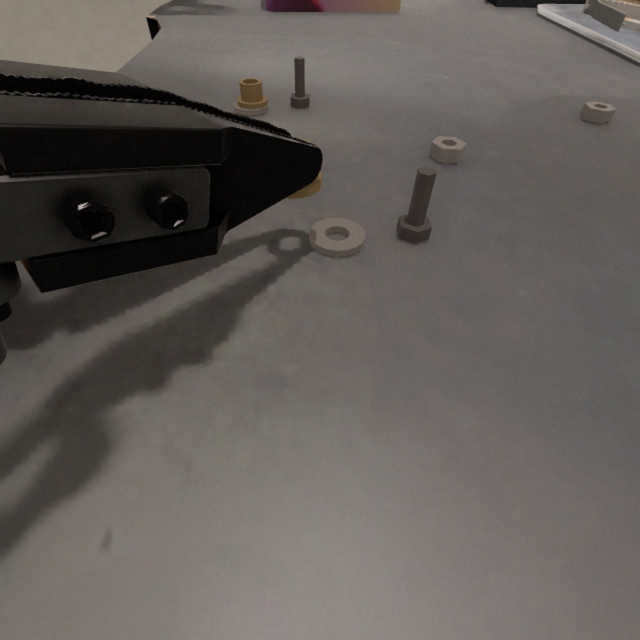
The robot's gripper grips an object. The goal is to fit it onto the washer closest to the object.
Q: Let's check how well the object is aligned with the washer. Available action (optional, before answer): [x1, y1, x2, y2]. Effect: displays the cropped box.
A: [180, 120, 390, 330]
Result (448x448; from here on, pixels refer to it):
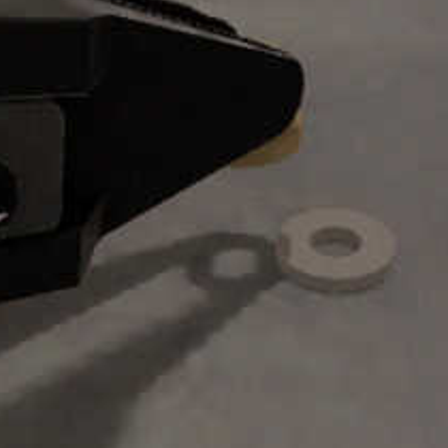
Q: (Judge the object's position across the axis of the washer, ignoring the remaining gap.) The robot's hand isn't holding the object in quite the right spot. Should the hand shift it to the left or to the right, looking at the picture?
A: It should shift it to the right.
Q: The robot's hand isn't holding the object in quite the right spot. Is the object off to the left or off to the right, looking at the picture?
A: It's off to the left.
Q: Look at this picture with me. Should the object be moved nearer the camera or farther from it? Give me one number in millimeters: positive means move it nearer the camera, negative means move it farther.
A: -2.6 mm
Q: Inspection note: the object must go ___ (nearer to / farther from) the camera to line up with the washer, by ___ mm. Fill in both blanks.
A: Farther from, 2.6 mm
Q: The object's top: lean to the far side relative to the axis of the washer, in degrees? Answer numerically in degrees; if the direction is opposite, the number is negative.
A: 0
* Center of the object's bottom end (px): (243, 136)
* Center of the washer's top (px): (335, 241)
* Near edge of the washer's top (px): (337, 279)
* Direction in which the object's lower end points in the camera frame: [0.00, 0.68, 0.74]
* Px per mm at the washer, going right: 7.6
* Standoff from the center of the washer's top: 1.59 cm
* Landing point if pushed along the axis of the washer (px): (247, 252)
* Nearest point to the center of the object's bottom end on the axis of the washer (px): (342, 127)
